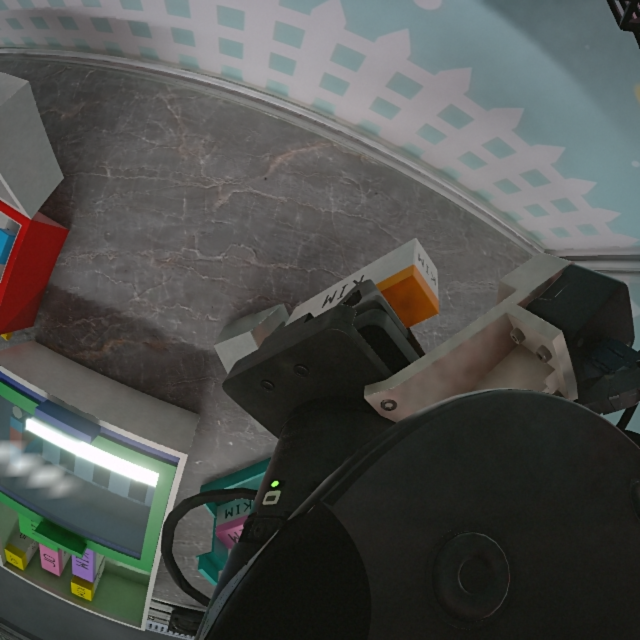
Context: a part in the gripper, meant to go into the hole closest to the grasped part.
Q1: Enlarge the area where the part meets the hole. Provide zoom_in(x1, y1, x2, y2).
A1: zoom_in(240, 220, 520, 500)
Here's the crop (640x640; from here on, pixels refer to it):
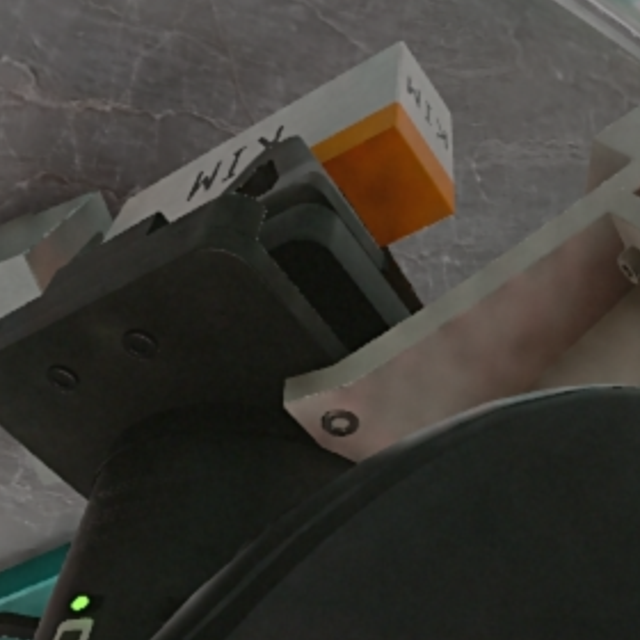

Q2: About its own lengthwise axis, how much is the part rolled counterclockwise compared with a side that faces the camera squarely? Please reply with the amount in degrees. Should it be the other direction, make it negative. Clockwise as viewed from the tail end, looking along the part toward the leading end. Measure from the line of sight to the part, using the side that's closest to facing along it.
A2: 24

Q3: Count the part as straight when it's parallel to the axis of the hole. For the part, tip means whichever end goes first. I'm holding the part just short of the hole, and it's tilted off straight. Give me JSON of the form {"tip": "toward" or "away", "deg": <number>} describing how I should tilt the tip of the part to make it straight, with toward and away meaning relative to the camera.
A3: {"tip": "toward", "deg": 21}

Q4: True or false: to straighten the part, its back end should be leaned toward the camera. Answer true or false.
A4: false

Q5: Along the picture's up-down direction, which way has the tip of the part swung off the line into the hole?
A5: Downward

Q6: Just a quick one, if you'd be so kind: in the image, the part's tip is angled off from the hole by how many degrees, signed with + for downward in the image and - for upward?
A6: +5°

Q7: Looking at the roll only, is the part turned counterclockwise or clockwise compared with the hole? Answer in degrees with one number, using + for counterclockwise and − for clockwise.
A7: 15

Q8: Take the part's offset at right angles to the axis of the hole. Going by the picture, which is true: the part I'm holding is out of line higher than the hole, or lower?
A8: higher

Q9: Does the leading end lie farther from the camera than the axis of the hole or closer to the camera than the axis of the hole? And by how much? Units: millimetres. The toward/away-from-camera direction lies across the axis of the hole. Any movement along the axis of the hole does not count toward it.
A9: Hard to tell from this view: probably between 2.0 mm farther and 12.0 mm farther. A closer look or another angle would help.
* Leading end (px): [127, 274]
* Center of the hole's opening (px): [99, 294]
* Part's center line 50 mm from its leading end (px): [235, 218]
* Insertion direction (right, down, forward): [-0.91, 0.34, 0.23]
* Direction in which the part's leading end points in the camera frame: [-0.73, 0.39, 0.56]
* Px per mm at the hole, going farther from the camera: 1.0
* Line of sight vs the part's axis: 51 deg
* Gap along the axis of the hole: 11.6 mm
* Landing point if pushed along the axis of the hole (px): [99, 284]
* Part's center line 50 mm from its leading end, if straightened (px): [258, 226]
